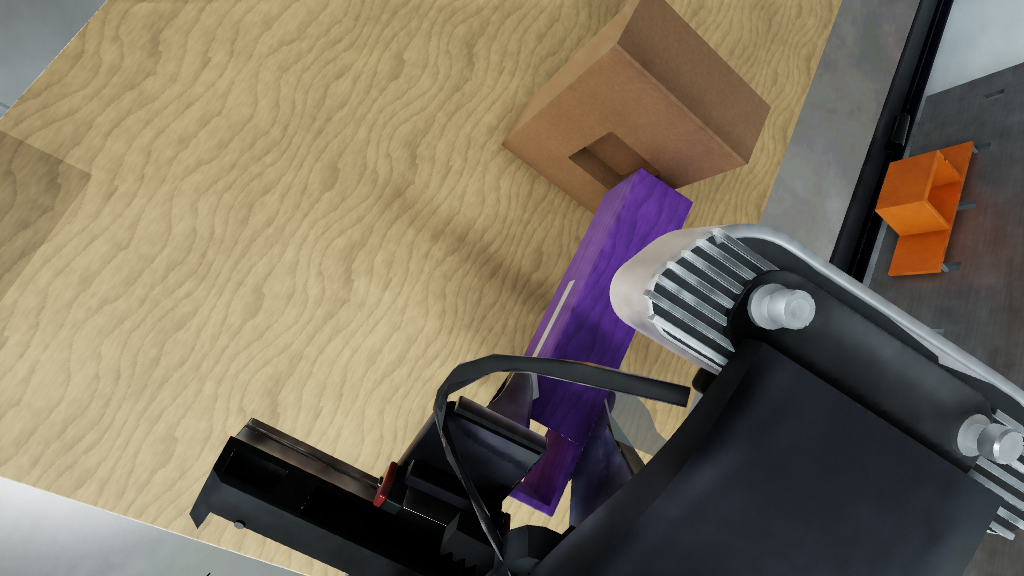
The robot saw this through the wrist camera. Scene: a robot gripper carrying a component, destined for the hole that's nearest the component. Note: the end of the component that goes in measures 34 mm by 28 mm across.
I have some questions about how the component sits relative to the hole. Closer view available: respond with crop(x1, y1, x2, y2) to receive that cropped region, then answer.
crop(480, 40, 950, 510)
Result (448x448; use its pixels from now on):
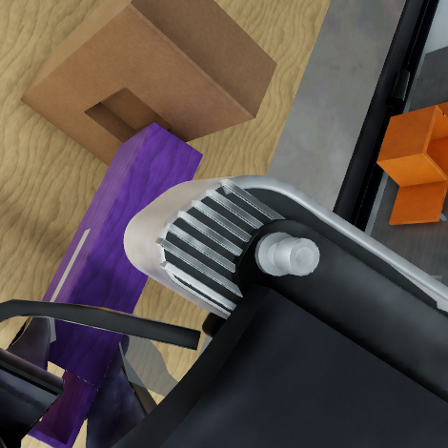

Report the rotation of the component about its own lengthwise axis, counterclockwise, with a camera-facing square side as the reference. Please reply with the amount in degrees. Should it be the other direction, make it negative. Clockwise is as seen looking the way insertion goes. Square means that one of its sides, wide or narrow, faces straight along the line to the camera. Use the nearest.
-20

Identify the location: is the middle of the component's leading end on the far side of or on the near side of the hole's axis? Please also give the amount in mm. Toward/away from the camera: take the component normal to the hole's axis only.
far side, 3.9 mm

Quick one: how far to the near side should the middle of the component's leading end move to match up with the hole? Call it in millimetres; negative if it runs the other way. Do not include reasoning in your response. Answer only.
3.9

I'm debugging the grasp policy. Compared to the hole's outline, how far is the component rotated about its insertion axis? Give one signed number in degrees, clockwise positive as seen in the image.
-9°

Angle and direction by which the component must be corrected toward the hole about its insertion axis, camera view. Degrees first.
9° clockwise
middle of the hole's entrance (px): (125, 119)
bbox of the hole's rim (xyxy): [83, 86, 173, 145]
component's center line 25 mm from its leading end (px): (138, 193)
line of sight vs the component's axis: 60°
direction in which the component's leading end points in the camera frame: [0.46, -0.86, 0.24]
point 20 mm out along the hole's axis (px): (108, 152)
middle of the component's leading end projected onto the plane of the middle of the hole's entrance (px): (163, 140)
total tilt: 1°
